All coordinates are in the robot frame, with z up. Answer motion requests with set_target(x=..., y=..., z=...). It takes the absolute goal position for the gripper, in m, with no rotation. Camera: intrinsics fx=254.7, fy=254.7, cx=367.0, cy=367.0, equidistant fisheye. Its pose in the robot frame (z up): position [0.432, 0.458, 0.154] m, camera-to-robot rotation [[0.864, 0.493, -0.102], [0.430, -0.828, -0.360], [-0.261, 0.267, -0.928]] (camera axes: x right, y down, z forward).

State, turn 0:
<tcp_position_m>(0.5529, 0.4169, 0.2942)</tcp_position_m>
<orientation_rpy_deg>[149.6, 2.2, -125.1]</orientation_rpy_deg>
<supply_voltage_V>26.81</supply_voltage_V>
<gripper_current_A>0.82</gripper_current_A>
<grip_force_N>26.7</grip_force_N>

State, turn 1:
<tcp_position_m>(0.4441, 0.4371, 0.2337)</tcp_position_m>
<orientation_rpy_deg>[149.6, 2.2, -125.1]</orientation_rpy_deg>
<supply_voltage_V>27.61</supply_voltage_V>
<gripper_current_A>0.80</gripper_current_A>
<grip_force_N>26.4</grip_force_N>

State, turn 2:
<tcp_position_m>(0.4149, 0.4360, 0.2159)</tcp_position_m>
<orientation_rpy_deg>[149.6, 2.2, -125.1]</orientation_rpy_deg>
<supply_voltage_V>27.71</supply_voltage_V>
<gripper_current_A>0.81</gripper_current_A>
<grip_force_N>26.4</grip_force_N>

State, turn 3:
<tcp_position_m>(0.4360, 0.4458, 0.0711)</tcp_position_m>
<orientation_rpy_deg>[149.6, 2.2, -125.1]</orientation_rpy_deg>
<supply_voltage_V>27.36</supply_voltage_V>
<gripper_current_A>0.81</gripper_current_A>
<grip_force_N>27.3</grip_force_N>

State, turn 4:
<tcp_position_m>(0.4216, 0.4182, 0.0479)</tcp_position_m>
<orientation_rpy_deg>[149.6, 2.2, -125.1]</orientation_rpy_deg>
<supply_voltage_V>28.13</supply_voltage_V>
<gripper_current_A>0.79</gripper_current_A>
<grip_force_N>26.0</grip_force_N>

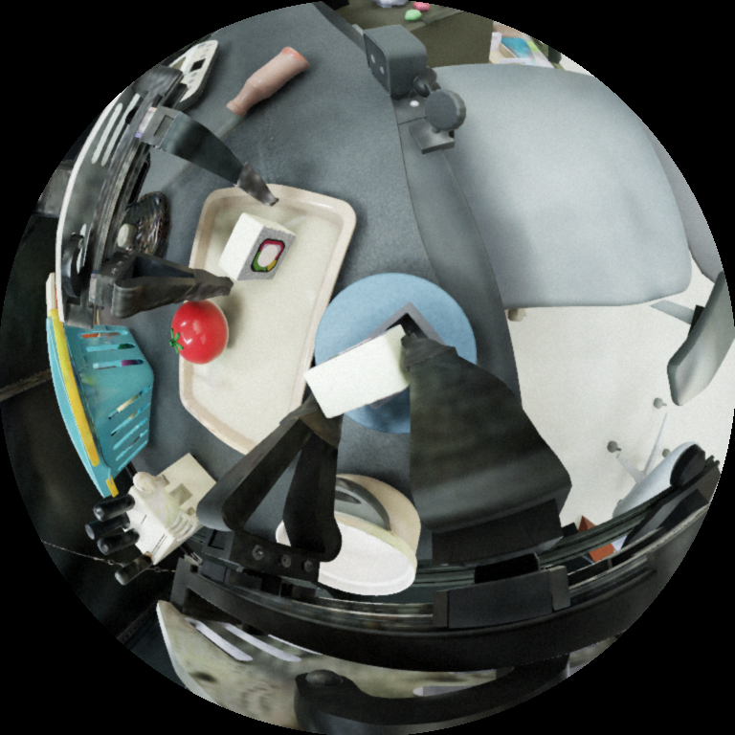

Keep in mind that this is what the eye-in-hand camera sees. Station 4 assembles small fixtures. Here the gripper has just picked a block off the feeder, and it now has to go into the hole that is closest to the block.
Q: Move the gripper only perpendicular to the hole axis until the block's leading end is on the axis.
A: set_target(x=0.4275, y=0.4196, z=0.0479)
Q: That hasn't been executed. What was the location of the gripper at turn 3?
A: (0.4360, 0.4458, 0.0711)
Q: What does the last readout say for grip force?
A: 26.0 N
